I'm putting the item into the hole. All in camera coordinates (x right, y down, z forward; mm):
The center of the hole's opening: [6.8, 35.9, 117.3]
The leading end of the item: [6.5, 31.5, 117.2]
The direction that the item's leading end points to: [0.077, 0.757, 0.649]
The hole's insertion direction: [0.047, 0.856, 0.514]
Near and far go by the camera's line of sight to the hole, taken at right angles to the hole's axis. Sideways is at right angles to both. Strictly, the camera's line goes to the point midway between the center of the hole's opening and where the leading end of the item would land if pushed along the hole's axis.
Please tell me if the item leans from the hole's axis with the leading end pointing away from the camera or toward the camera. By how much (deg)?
Away, 10°

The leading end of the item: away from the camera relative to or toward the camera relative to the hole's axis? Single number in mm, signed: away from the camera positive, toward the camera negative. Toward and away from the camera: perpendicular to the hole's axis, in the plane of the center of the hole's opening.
+2.2

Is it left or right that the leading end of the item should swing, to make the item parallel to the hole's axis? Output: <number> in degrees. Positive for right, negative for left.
-1
